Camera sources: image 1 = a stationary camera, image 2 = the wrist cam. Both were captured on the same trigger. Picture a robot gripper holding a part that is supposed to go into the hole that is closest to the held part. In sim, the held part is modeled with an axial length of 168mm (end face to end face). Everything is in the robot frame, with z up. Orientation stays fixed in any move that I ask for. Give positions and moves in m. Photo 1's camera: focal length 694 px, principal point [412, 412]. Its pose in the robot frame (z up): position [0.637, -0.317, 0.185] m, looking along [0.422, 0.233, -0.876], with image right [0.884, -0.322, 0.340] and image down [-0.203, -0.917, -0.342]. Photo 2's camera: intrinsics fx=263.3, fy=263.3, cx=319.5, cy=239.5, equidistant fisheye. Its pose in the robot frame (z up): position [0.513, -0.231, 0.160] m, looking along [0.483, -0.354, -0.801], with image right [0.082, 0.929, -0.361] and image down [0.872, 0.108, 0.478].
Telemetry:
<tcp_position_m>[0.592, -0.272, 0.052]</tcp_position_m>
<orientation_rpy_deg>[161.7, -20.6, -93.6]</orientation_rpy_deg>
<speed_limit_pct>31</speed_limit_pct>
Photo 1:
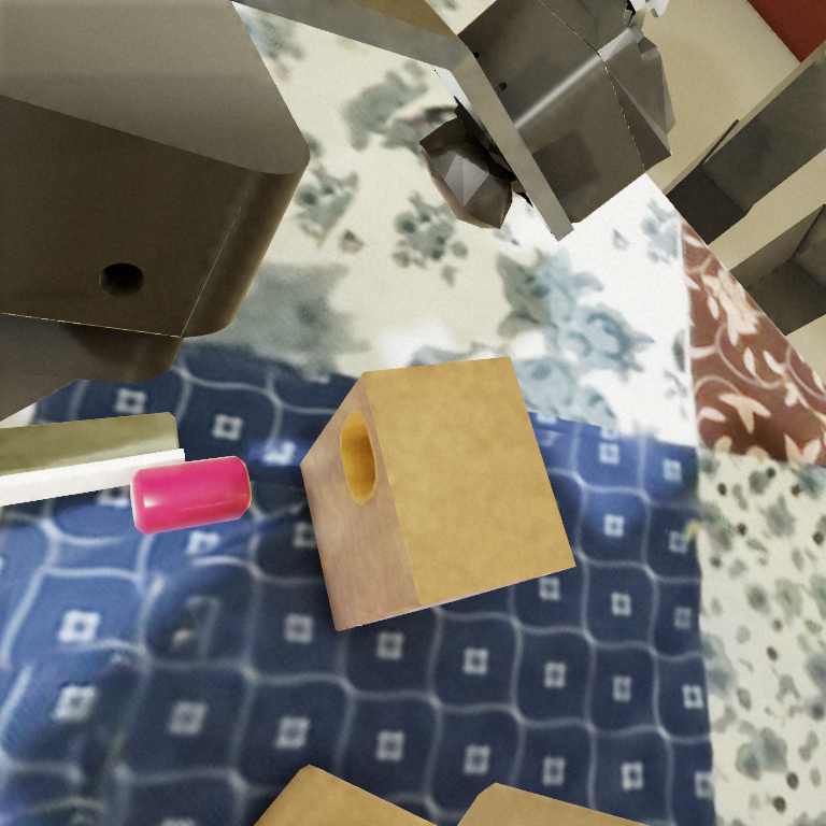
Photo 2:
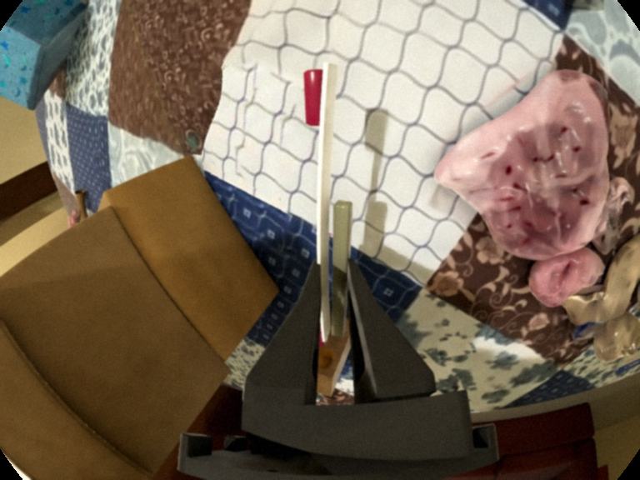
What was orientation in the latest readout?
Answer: [161.7, -20.6, -93.6]
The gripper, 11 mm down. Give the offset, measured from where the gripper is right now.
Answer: [0.000, 0.000, -0.011]
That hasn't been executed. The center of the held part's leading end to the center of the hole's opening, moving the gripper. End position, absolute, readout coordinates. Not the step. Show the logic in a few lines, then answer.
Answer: Now at [0.592, -0.272, 0.052]
Move by [0.024, 0.000, -0.001]
x: 0.592 + 0.024 = 0.616
y: -0.272 + 0.000 = -0.272
z: 0.052 - 0.001 = 0.051
Answer: [0.616, -0.272, 0.051]
